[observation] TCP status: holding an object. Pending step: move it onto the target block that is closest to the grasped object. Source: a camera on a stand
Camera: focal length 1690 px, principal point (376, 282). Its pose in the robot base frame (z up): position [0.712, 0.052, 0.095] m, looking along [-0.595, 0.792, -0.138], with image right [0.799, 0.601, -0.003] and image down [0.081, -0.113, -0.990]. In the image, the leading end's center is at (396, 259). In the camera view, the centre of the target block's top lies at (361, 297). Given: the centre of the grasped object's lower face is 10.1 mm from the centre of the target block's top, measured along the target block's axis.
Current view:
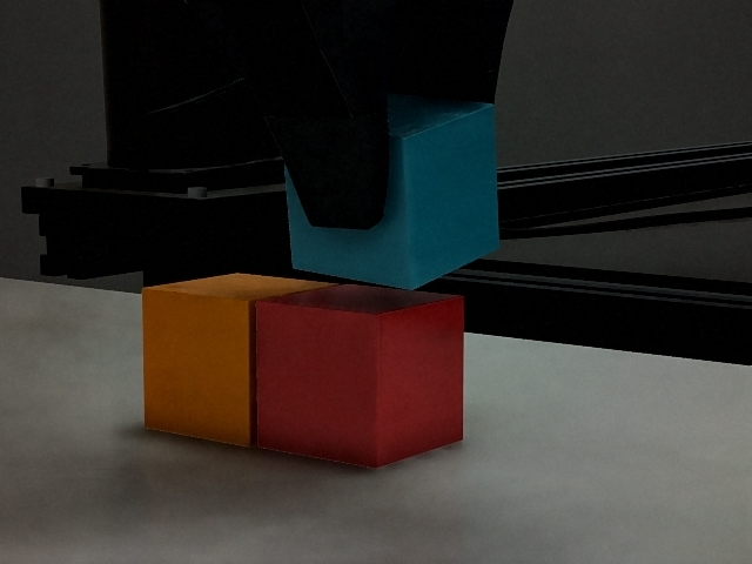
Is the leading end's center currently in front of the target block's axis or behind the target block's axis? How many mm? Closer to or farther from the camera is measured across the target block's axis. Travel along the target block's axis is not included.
behind, 1.8 mm
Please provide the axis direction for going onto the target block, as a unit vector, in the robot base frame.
[0.00, 0.00, -1.00]
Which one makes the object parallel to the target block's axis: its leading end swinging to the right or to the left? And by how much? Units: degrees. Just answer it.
left, 3°
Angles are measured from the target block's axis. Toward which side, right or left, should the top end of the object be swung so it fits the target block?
right
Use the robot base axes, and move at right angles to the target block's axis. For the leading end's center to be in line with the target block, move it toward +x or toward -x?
-x
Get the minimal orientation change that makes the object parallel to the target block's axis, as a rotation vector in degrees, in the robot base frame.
[-10, -3, 0]
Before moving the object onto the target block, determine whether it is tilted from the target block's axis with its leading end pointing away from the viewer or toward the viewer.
away
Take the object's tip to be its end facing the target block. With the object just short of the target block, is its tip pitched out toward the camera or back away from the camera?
Back away from the camera
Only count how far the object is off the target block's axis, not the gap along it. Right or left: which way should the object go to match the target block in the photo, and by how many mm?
Left, 9.5 mm
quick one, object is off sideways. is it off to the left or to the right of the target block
to the right
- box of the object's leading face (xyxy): [290, 230, 500, 291]
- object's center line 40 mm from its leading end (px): (387, 112)
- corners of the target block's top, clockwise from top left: (253, 300), (347, 283), (466, 295), (376, 314)
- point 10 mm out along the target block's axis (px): (360, 260)
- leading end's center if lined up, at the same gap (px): (360, 260)
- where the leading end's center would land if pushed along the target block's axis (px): (396, 296)
